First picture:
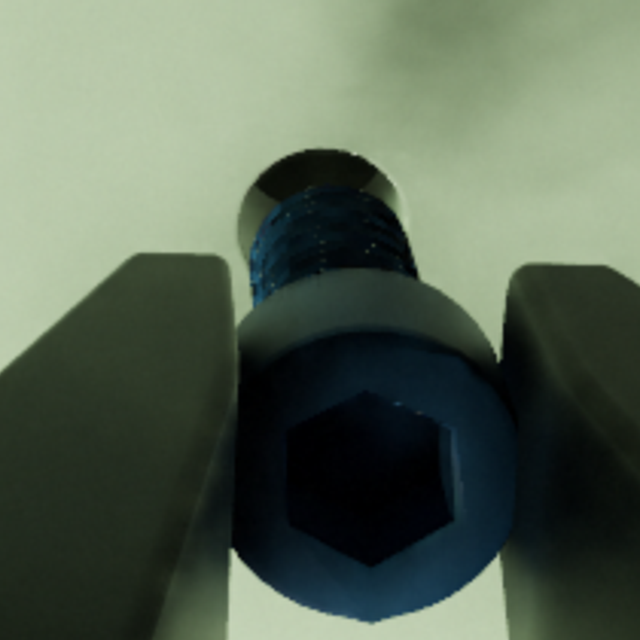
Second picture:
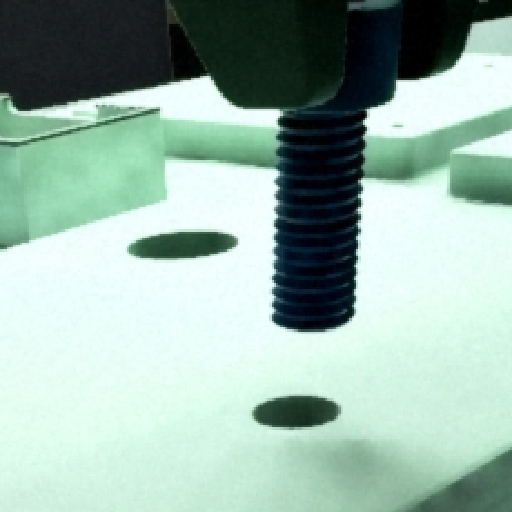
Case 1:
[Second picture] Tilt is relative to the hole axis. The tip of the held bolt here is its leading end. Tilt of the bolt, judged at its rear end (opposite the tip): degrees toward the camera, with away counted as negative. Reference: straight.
3°
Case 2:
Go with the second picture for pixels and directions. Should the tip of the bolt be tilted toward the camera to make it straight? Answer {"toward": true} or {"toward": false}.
{"toward": true}
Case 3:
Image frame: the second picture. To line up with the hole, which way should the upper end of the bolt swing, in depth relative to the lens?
Away from the lens
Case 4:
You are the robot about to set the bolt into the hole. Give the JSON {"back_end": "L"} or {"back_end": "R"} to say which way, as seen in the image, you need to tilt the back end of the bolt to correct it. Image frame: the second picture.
{"back_end": "L"}
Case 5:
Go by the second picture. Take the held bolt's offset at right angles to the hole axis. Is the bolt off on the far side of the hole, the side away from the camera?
No
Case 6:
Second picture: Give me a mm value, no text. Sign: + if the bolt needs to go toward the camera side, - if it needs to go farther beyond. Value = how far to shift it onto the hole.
-1.5
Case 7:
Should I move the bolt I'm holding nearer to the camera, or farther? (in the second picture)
I should move it farther.
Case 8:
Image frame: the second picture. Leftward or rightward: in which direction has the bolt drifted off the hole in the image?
Rightward
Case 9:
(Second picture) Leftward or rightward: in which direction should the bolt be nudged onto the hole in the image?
Leftward
